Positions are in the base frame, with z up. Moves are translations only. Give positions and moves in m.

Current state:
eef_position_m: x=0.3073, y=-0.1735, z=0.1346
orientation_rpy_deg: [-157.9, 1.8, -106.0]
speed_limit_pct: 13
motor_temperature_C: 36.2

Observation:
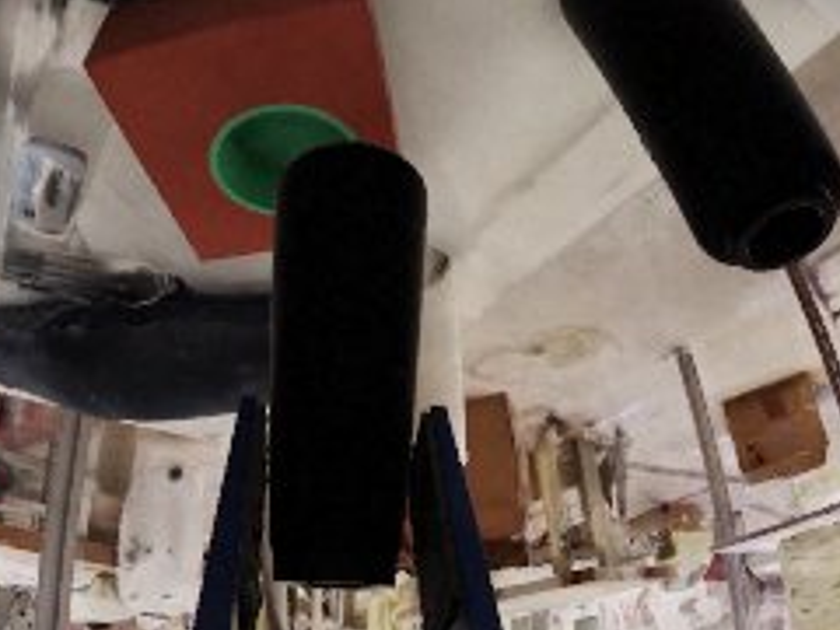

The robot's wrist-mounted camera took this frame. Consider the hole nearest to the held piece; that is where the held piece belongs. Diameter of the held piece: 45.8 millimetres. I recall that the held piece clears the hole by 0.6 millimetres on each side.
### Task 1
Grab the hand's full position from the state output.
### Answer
x=0.3073, y=-0.1735, z=0.1346
